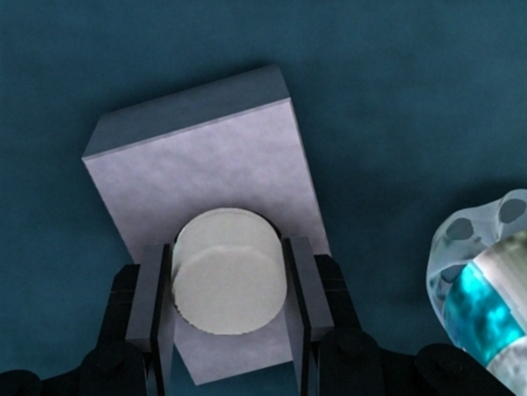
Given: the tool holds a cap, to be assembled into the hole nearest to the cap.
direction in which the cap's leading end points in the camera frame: [-0.08, -0.50, 0.86]
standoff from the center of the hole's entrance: 0.0006 m
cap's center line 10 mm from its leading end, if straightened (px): (229, 273)
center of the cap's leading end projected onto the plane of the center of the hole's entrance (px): (227, 250)
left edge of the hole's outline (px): (171, 259)

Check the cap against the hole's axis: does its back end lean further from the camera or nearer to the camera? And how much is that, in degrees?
0.2° nearer
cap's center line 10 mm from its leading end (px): (228, 273)

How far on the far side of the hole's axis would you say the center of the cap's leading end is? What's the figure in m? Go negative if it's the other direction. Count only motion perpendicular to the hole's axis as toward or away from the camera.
-0.0021

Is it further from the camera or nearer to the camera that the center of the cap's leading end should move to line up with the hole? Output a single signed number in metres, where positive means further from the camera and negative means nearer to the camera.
+0.0021
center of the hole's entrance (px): (229, 256)

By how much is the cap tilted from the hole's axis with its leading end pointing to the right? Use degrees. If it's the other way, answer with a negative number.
+0.5

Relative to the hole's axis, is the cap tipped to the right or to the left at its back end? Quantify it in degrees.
0.5° left
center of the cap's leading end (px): (227, 251)
